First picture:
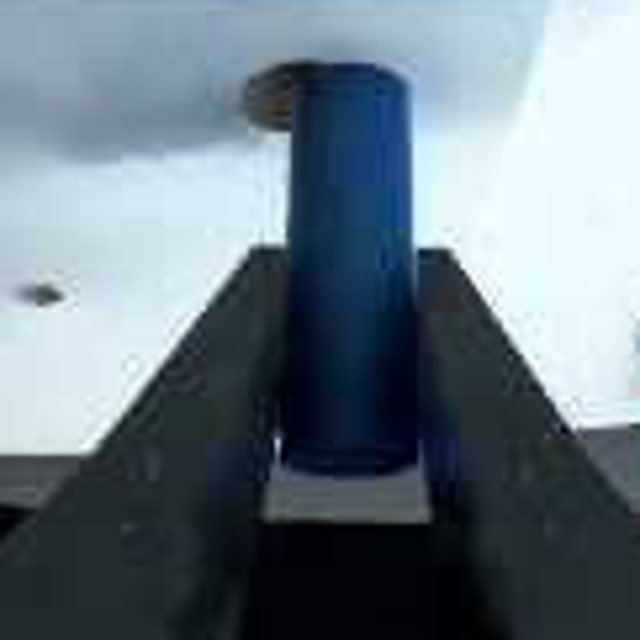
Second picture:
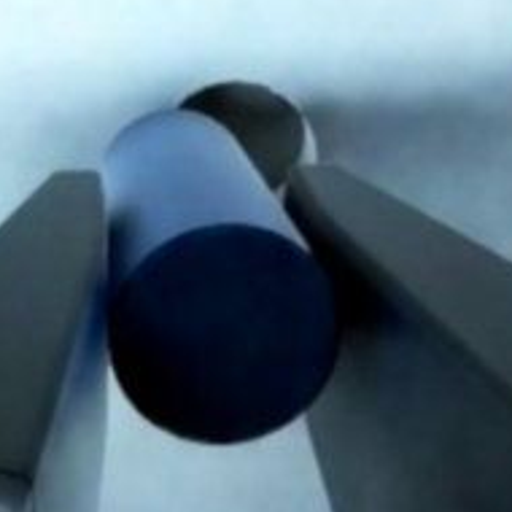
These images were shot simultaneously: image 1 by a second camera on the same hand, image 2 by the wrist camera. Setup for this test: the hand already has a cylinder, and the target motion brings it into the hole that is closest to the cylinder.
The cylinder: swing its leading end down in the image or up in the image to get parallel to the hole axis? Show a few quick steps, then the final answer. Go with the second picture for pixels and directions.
Leading end at (173,183)
30 mm back along its center line: (200,262)
If it were straight, that would be at (168,276)
The difference has a component of 13.8 px up in the image
At about 11.78 px/mm, that's 13.8 / 11.78 = 1.2 mm
Its tail end leans asin(1.2 / 30) = 2° that way, so its leading end points down in the image
Answer: up
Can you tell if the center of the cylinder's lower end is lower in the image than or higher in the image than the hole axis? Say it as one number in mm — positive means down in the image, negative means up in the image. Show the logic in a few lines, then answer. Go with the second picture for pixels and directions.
Leading end at (173,183), hole at (235,162)
Gap along the axis ≈ 1.1 mm
Pushed straight in, it lands at (173,181)
Its miss has a component of 19.9 px down in the image
Scale that way ≈ 9.39 px/mm
Offset = 19.9 / 9.39 = 2.1 mm
Answer: 2.1
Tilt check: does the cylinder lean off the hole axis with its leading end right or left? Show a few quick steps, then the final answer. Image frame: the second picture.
Leading end at (173,183)
30 mm back along its center line: (200,262)
If it were straight, that would be at (168,276)
The difference has a component of 31.3 px right
At about 12.41 px/mm, that's 31.3 / 12.41 = 2.5 mm
Its tail end leans asin(2.5 / 30) = 5° that way, so its leading end points left
Answer: left
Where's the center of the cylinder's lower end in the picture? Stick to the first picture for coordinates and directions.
(350,93)
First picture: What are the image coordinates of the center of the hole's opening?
(301,99)
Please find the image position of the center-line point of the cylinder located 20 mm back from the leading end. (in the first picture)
(350,232)
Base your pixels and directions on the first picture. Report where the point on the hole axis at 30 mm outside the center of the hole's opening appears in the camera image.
(317,306)
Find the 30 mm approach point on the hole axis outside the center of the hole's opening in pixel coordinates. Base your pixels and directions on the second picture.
(248,248)
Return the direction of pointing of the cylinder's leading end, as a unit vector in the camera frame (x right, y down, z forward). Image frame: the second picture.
[0.03, -0.12, 0.99]
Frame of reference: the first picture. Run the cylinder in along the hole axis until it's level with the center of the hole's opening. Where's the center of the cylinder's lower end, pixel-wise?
(349,87)
